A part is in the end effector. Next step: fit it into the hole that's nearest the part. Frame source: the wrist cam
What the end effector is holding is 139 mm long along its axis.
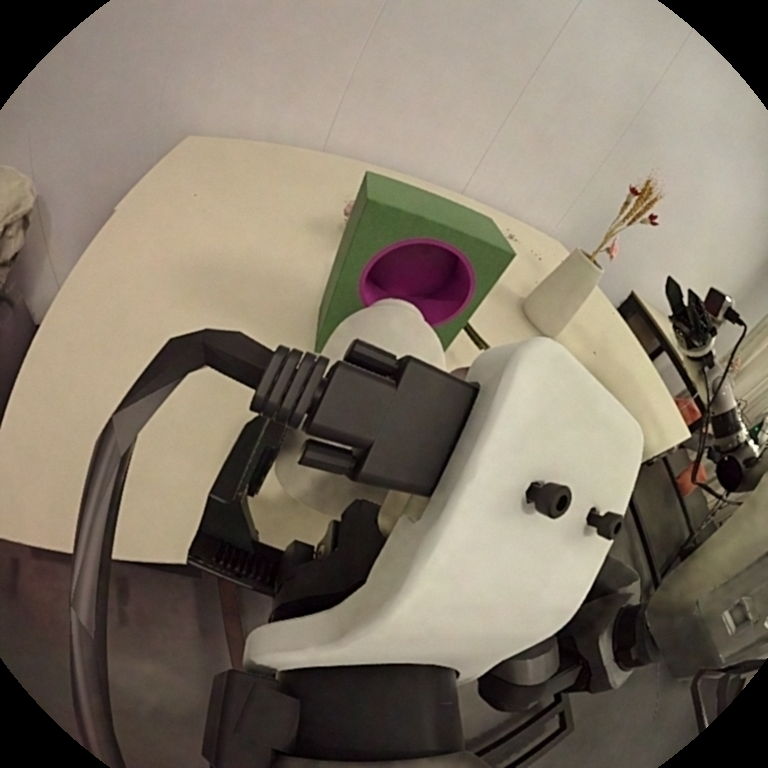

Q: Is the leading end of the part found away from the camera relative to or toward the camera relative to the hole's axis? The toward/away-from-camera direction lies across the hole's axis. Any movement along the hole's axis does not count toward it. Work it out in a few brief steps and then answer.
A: Leading end at (393, 324), hole at (418, 289)
Gap along the axis ≈ 9.1 mm
Pushed straight in, it lands at (392, 316)
Its miss has a component of 22.9 px away from the camera
Scale that way ≈ 1.02 px/mm
Offset = 22.9 / 1.02 = 22.5 mm
Final answer: Away
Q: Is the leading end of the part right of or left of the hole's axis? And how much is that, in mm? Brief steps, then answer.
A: Leading end at (393, 324), hole at (418, 289)
Gap along the axis ≈ 9.1 mm
Pushed straight in, it lands at (392, 316)
Its miss has a component of 29.3 px left
Scale that way ≈ 1.35 px/mm
Offset = 29.3 / 1.35 = 21.7 mm
Final answer: Left, 21.7 mm
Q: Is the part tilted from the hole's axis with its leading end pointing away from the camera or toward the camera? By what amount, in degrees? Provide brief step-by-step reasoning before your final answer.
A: Leading end at (393, 324)
50 mm back along its center line: (383, 369)
If it were straight, that would be at (399, 378)
The difference has a component of 8.9 px toward the camera
At about 0.96 px/mm, that's 8.9 / 0.96 = 9.3 mm
Its back end leans asin(9.3 / 50) = 11° that way, so its leading end points away from the camera
Final answer: Away, 11°
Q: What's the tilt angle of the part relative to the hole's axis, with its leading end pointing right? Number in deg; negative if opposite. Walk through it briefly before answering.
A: Leading end at (393, 324)
50 mm back along its center line: (383, 369)
If it were straight, that would be at (399, 378)
The difference has a component of 14.5 px left
At about 1.56 px/mm, that's 14.5 / 1.56 = 9.3 mm
Its back end leans asin(9.3 / 50) = 11° that way, so its leading end points right
Final answer: 11
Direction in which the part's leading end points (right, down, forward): [0.16, -0.70, 0.69]
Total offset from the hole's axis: 31.2 mm
